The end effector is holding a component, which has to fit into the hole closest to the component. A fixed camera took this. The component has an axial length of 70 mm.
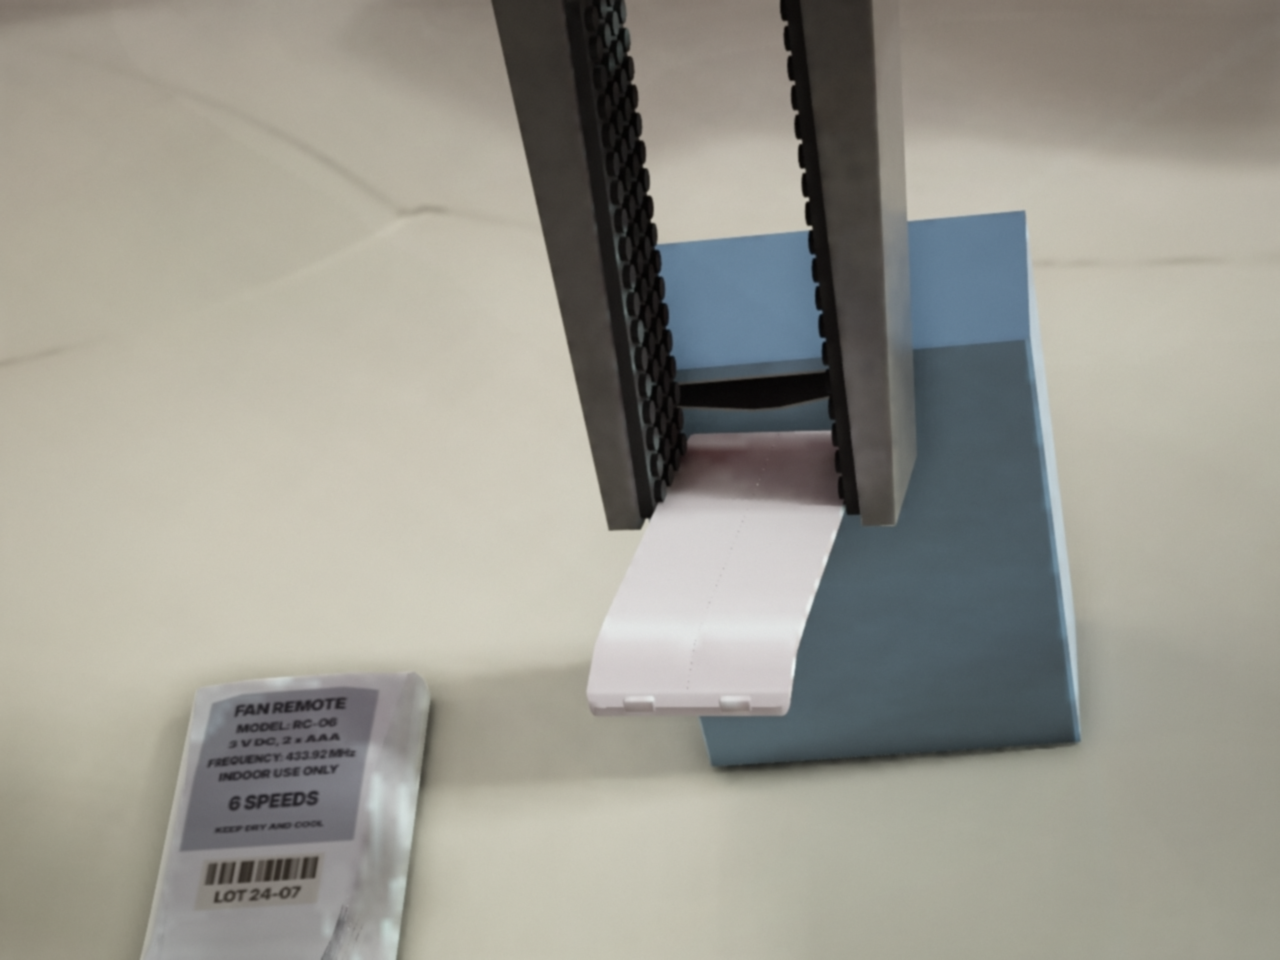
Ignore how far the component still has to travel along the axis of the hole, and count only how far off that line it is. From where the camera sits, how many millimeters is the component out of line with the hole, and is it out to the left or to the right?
2.7 mm, to the right
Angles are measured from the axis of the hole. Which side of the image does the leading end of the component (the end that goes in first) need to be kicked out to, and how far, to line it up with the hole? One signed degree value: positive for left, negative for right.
8.8°
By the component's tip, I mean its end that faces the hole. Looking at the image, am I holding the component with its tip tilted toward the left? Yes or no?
No
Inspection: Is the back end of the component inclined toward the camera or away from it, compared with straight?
The back end is inclined 18.7° toward the camera.
